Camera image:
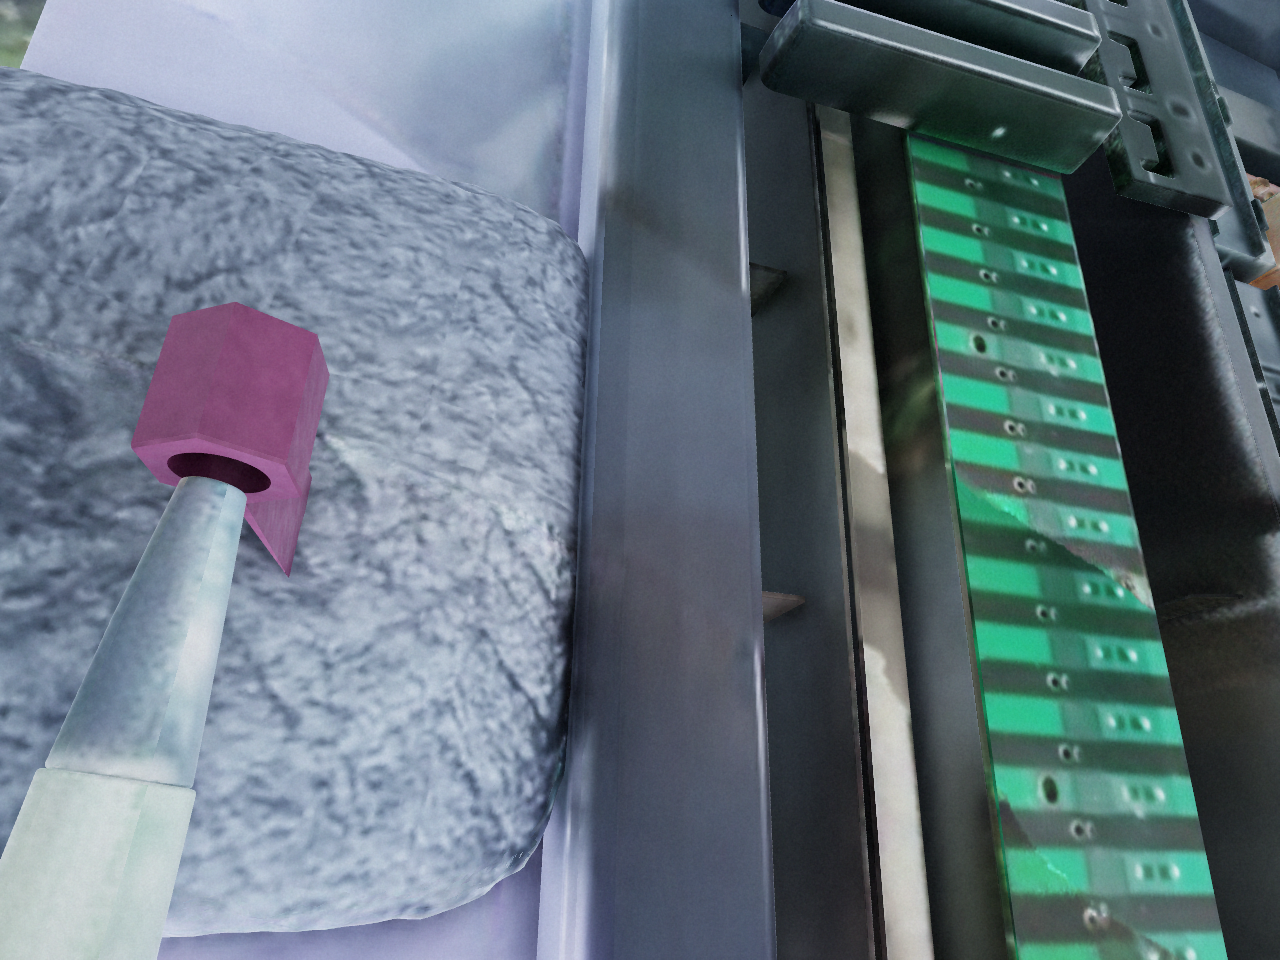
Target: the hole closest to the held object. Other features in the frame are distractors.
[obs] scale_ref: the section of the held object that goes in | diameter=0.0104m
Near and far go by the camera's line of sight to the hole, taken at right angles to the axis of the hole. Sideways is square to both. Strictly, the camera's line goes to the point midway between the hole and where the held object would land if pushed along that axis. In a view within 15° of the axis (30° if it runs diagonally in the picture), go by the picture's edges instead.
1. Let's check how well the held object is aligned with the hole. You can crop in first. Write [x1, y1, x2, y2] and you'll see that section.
[0, 360, 490, 850]
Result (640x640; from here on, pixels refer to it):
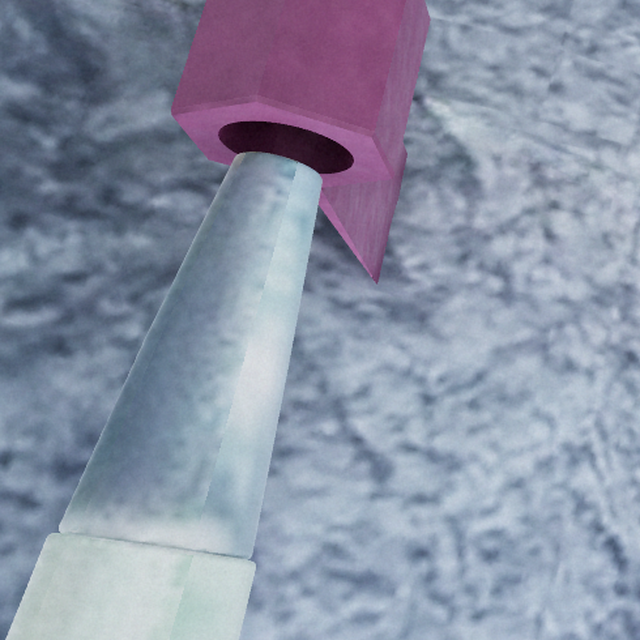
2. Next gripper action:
Swing the held object's back end 4° right and 2° to the near side, pivoting on its leading end. Then guide it straight in.
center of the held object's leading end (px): [280, 167]
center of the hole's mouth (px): [287, 148]
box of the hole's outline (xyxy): [218, 121, 353, 174]
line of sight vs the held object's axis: 72°
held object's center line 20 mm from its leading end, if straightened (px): [224, 369]
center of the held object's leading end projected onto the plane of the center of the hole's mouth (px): [285, 148]
